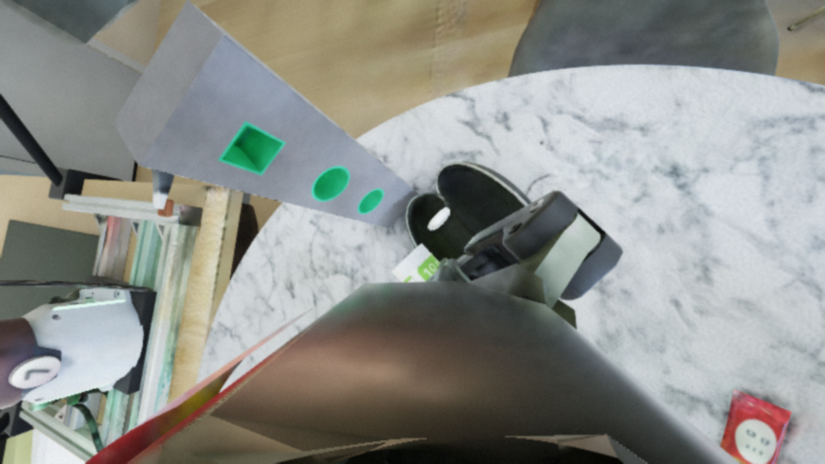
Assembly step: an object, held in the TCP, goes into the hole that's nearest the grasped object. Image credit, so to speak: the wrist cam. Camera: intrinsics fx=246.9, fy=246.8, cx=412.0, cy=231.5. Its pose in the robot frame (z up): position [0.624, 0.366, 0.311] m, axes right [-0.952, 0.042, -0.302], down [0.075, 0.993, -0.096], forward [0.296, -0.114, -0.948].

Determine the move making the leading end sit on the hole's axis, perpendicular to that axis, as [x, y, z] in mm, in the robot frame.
[1.7, 1.6, 2.9]
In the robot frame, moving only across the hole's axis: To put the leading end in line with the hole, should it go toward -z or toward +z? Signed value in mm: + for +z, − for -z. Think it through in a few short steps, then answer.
Move to the right ≈ -3.0 mm, along [-0.71, -0.66, -0.24]
Move away from the viewer ≈ -2.3 mm, along [0.18, 0.17, -0.97]
z: -3.0 × -0.24 + -2.3 × -0.97 = 3.0 mm
=> +3.0
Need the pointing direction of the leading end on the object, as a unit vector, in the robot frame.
[0.63, -0.75, 0.20]
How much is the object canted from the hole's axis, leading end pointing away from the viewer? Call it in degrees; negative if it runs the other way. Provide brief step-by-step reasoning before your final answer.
If it were straight, the object would be seen about 77° from end-on
It's seen about 89° from end-on
Its rear end leans 89 - 77 = 12° away from the viewer, so its leading end points toward the viewer
=> -12
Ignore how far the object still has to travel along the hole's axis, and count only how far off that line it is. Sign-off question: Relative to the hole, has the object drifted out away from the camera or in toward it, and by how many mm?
Out away from the camera, 2.3 mm
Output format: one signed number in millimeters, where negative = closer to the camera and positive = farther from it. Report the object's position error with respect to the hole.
2.3
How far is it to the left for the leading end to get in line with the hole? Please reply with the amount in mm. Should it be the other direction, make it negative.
+3.0
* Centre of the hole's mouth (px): (331, 184)
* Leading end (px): (406, 257)
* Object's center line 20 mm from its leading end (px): (426, 278)
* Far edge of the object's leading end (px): (406, 257)
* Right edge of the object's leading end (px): (421, 243)
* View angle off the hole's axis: 53°
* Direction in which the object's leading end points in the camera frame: [-0.69, -0.72, 0.08]
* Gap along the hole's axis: 82.8 mm
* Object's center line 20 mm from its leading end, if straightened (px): (426, 278)
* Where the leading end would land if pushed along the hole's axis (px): (335, 183)
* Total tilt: 12°
